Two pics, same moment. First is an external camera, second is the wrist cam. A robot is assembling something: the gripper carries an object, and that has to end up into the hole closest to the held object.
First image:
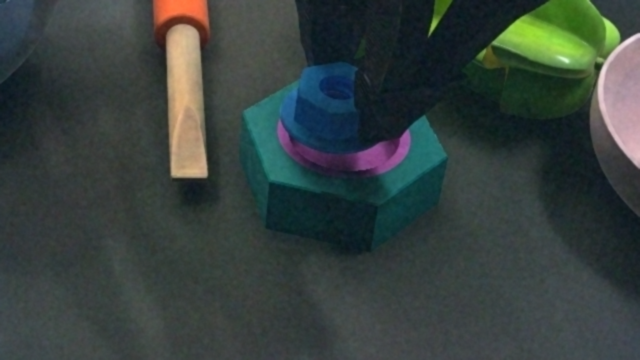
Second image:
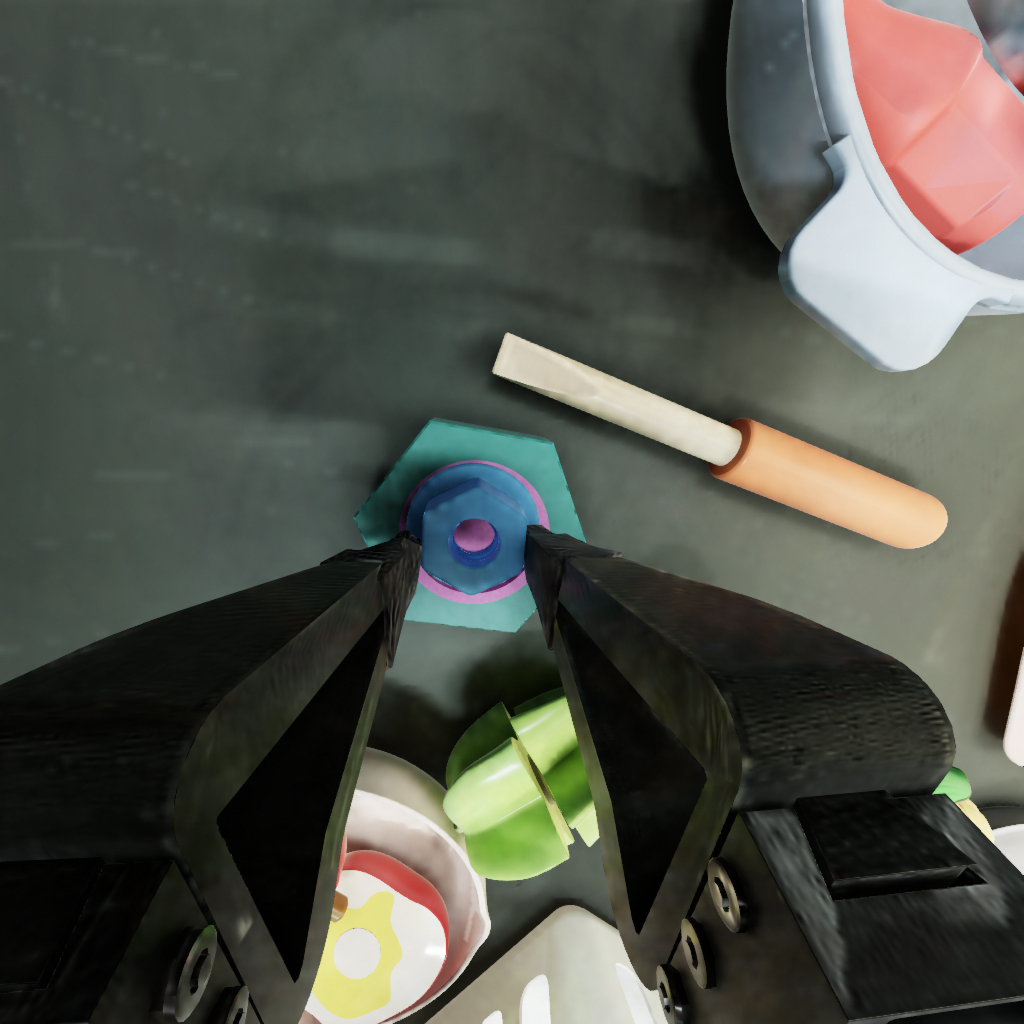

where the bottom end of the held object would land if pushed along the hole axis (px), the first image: (332, 137)
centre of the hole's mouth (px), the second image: (475, 535)
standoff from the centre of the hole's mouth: 7.1 mm
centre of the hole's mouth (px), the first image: (344, 133)
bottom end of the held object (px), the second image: (473, 527)
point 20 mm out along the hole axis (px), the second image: (476, 560)
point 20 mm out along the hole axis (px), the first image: (350, 83)
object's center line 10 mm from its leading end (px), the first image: (337, 94)
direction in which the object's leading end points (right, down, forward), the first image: [-0.11, 0.74, 0.66]
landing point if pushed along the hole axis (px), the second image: (473, 519)
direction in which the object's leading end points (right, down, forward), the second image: [-0.09, -0.27, 0.96]
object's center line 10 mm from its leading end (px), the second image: (474, 539)
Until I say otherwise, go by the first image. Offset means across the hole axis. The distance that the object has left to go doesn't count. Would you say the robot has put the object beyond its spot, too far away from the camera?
No
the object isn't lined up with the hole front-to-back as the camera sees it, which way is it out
forward, toward the camera
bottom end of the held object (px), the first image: (334, 119)
